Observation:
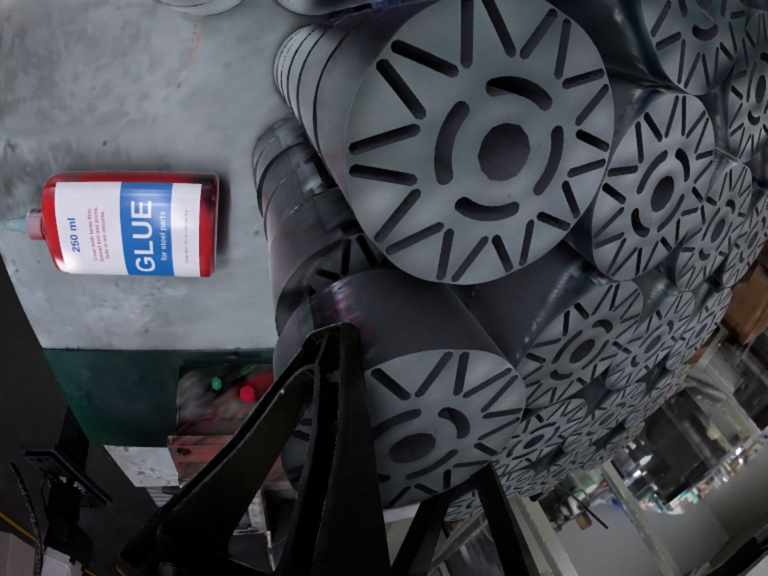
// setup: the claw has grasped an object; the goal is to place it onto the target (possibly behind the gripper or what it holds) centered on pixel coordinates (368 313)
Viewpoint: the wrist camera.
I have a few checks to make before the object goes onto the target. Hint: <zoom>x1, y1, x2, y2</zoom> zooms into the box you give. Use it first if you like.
<zoom>230, 160, 570, 500</zoom>
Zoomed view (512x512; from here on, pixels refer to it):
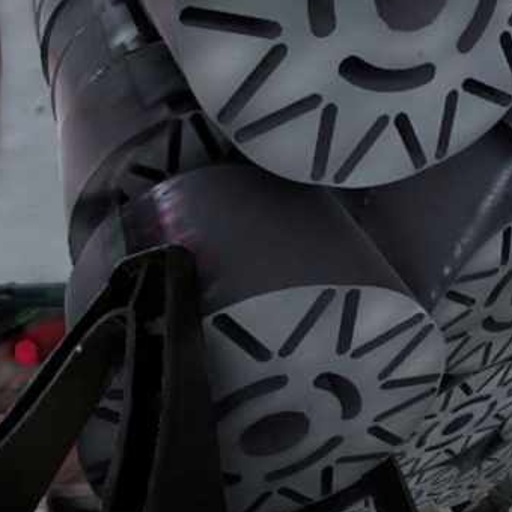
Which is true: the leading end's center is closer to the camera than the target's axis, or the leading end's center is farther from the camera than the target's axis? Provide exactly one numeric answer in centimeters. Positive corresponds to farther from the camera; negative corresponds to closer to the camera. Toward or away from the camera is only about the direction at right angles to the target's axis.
0.23
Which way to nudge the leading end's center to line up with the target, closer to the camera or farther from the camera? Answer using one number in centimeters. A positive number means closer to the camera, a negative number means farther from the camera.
0.23
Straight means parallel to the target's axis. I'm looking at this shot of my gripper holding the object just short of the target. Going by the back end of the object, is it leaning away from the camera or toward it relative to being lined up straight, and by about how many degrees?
Toward the camera, 7.0°
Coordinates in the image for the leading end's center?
(221, 302)
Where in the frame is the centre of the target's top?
(208, 231)
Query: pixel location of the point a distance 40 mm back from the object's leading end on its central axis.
(274, 432)
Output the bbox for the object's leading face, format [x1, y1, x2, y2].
[64, 164, 361, 402]
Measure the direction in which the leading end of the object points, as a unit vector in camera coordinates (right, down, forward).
[-0.27, -0.49, 0.83]
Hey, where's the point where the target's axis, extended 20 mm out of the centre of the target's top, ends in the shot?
(231, 283)
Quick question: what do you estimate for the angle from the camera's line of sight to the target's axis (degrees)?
43.5°
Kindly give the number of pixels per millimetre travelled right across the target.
3.8
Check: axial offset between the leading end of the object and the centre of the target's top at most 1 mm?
No
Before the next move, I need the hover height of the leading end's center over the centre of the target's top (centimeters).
2.22 cm
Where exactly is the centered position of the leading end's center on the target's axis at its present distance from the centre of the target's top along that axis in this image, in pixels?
(233, 290)
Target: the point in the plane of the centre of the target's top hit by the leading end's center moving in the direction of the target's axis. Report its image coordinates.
(197, 242)
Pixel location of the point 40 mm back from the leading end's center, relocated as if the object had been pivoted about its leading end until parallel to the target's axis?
(278, 442)
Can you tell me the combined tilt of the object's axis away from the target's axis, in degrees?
7.0°
